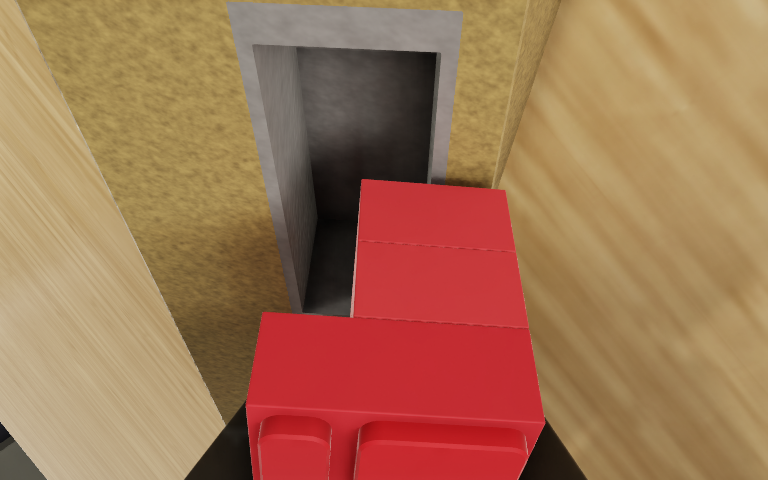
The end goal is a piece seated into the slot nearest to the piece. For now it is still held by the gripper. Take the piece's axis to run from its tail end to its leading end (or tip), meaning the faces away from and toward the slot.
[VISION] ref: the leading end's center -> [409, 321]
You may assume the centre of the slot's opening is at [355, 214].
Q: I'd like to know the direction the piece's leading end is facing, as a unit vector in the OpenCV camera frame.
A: [0.01, -0.70, 0.71]
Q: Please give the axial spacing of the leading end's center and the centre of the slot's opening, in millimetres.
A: 6.7 mm
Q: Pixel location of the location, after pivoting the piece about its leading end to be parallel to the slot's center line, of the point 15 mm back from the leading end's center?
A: [403, 429]
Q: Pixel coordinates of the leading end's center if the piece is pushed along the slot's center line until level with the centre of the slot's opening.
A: [411, 279]
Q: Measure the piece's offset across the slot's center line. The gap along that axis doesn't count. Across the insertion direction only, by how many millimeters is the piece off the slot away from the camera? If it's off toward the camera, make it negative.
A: +13.5 mm
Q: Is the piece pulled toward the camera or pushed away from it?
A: pushed
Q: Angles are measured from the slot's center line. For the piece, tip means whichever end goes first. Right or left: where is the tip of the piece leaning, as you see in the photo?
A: left
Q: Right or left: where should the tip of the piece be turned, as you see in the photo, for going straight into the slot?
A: right
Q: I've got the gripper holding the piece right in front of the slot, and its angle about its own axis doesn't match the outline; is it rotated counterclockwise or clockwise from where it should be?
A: It's rotated 5° clockwise from where it should be.
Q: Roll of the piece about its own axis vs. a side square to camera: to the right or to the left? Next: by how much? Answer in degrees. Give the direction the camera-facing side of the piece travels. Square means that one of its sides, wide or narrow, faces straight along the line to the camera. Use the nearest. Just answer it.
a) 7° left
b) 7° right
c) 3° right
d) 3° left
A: b
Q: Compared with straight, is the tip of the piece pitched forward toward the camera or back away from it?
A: The tip is pitched back away from the camera.
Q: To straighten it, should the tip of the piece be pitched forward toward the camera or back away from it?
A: The tip should be pitched forward toward the camera.
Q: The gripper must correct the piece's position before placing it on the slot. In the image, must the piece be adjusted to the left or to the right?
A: To the left
